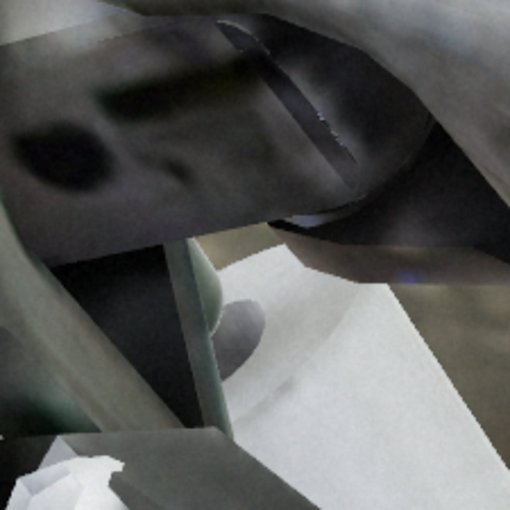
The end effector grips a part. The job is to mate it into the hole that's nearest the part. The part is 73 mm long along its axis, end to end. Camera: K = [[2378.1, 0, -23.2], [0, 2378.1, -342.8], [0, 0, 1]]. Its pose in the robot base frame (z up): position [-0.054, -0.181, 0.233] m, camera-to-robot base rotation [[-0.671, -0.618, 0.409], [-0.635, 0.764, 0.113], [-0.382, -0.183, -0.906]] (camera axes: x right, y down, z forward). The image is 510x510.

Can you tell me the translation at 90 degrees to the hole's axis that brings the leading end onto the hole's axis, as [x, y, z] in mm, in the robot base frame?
[1.0, -0.3, -2.3]

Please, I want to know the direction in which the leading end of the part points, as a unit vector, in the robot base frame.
[-0.87, 0.29, -0.41]

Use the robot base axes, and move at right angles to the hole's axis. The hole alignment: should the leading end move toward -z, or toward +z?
-z

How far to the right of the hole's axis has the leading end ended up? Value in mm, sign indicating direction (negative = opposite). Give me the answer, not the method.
-1

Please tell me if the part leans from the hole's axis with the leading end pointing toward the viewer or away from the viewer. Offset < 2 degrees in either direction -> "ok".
ok

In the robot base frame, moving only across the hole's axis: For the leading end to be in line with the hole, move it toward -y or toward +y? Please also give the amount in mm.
0 mm

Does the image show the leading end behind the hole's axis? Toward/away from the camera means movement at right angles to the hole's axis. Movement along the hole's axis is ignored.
no
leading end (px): [176, 342]
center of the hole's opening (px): [198, 356]
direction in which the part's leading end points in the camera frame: [0.56, 0.83, 0.05]
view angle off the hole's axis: 70 degrees
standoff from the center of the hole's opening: 3 mm
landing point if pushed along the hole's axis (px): [196, 372]
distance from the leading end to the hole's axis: 3 mm
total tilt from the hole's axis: 1 degree
